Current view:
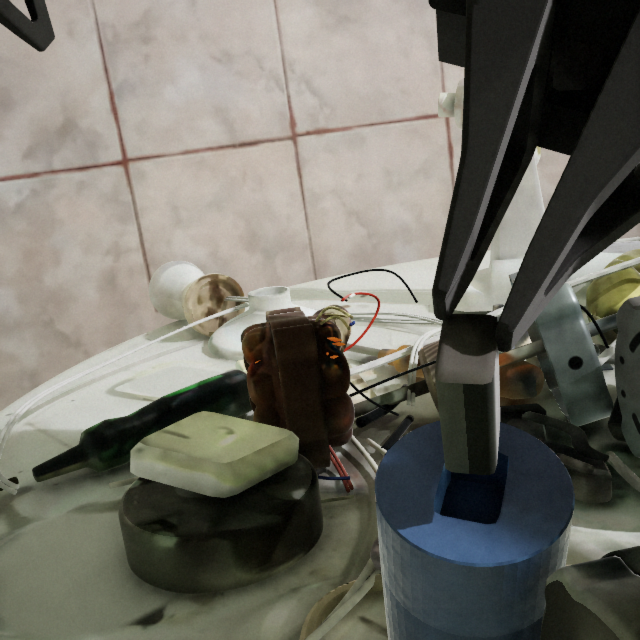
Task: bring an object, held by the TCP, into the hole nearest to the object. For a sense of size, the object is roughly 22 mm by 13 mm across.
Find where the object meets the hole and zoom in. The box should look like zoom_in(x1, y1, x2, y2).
zoom_in(290, 230, 640, 580)
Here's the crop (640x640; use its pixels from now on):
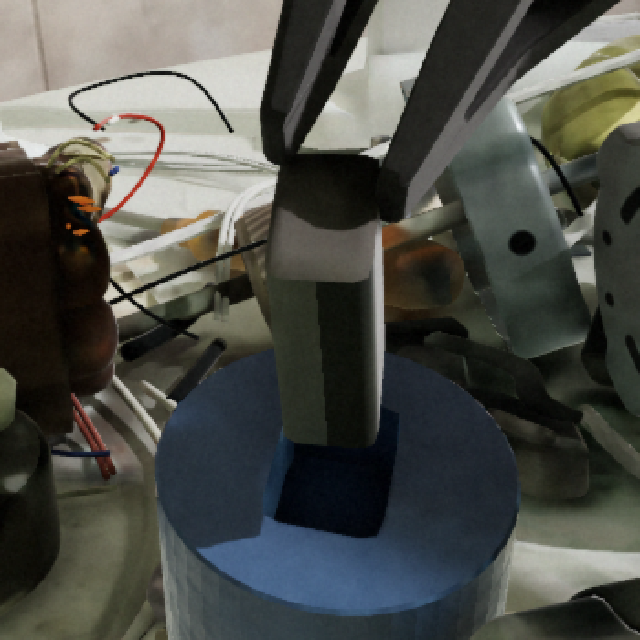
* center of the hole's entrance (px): [333, 462]
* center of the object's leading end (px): [335, 386]
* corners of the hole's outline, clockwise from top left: [291, 391], [404, 410], [380, 542], [256, 518]
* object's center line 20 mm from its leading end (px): [329, 294]
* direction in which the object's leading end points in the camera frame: [0.18, 0.72, 0.67]
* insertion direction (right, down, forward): [0.10, 0.82, 0.56]
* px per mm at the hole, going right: 6.9
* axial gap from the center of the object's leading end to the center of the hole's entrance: 16 mm
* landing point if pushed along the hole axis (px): [332, 463]
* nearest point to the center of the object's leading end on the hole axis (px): [335, 384]
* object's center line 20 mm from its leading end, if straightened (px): [338, 277]
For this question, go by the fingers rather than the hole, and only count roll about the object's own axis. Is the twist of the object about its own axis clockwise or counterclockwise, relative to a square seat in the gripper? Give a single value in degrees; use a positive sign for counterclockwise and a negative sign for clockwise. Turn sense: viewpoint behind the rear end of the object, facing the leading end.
+16
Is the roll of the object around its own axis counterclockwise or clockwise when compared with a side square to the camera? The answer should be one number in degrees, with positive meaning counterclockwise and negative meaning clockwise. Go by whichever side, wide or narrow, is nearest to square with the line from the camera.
-8
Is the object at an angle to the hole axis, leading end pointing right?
yes
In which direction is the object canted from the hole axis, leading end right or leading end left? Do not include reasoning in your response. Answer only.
right
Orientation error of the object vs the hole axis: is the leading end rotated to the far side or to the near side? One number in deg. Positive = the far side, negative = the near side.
+9
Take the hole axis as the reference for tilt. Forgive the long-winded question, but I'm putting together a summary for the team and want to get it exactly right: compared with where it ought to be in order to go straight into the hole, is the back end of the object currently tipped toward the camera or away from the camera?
Toward
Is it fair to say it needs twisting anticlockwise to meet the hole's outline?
No
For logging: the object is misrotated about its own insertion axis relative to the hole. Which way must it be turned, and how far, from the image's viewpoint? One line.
clockwise 5 degrees
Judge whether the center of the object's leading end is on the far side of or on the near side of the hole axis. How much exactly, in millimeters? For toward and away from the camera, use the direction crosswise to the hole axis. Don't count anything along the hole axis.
0 mm
